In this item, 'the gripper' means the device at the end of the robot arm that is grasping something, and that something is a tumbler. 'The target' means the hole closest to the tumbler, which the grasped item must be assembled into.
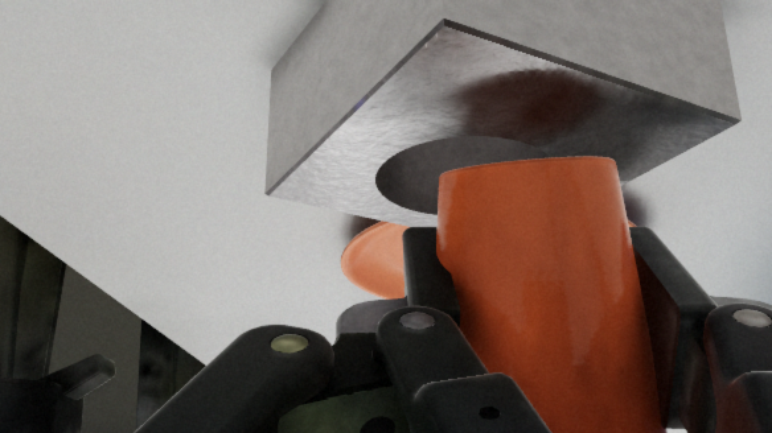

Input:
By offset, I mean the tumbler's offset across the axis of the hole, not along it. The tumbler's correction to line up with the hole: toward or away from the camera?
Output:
Away
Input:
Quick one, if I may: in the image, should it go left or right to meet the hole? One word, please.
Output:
left
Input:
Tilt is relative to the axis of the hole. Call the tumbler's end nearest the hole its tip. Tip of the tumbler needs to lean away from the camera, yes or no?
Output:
Yes
